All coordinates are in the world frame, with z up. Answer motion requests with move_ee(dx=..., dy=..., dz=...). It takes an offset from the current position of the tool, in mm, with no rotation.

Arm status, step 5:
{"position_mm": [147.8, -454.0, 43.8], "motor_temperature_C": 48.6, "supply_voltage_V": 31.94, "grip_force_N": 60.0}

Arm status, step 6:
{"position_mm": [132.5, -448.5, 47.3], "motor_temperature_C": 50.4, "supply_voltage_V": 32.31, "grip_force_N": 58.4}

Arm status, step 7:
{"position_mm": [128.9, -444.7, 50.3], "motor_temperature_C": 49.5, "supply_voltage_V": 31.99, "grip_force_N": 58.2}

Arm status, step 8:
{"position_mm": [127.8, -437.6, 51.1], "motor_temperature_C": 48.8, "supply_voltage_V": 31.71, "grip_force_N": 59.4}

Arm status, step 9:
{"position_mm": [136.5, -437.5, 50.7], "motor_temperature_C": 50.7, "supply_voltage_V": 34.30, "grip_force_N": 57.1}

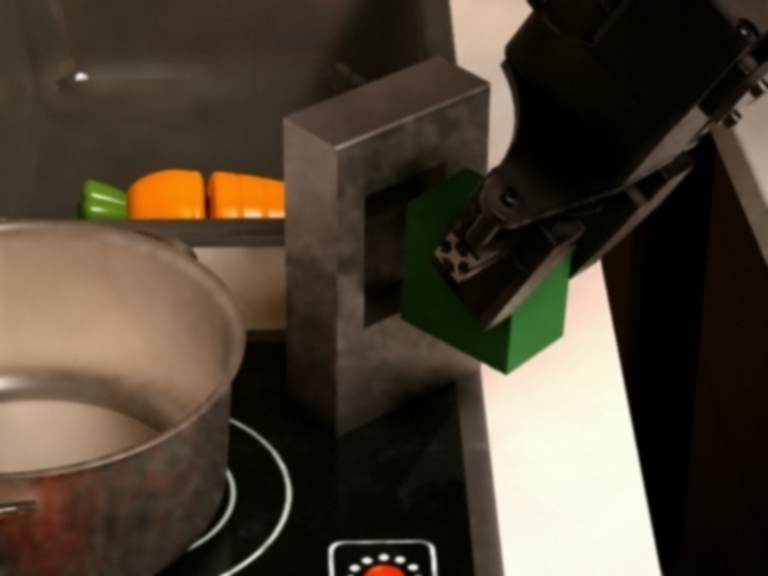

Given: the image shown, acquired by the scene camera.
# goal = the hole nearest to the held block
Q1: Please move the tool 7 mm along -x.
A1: move_ee(dx=-7.0, dy=0.0, dz=0.0)

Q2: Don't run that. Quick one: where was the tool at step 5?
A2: [147.8, -454.0, 43.8]
